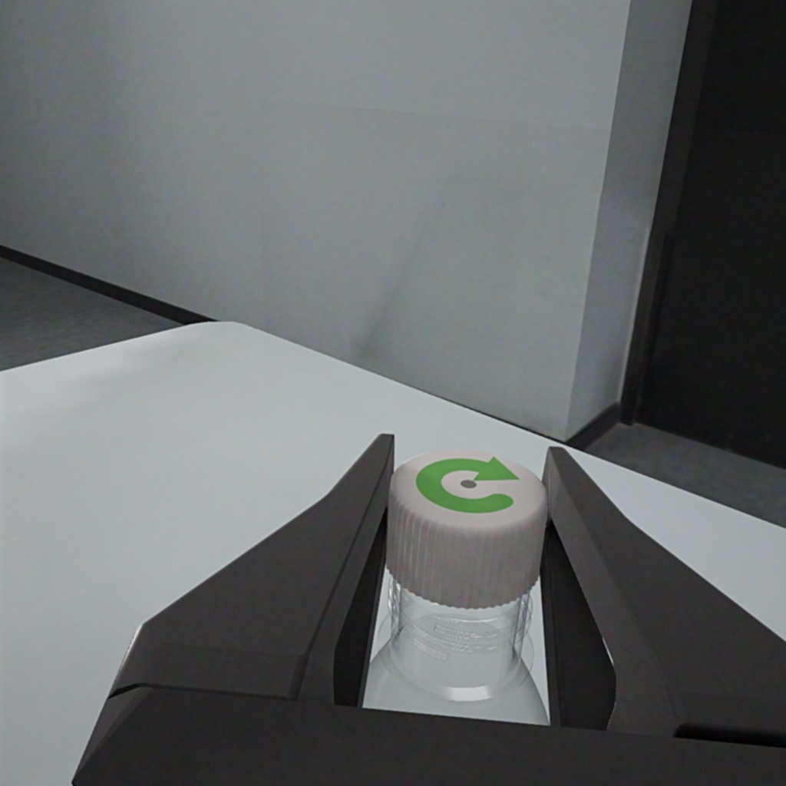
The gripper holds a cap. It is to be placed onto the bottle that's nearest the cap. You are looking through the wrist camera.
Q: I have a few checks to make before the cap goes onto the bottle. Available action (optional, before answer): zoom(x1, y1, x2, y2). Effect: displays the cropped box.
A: zoom(360, 460, 620, 720)
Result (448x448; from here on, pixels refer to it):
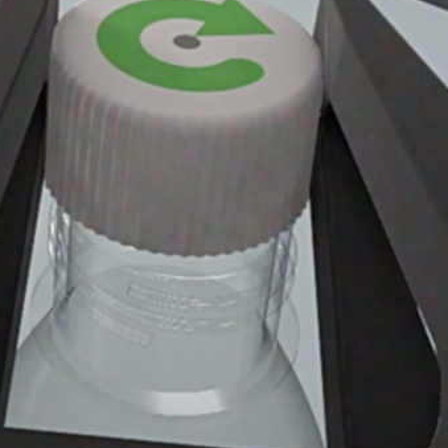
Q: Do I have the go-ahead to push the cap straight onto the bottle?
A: No. Shift the cap 1.5 mm towards the camera. Then push it straight on.
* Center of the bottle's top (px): (174, 202)
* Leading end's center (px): (174, 167)
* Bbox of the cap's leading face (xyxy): [40, 93, 310, 256]
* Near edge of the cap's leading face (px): (165, 255)
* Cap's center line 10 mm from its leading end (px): (181, 94)
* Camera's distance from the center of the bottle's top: 15.7 cm
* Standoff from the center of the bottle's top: 3.8 mm
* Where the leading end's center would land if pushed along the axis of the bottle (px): (171, 194)
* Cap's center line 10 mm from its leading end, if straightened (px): (181, 94)
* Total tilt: 1 degree
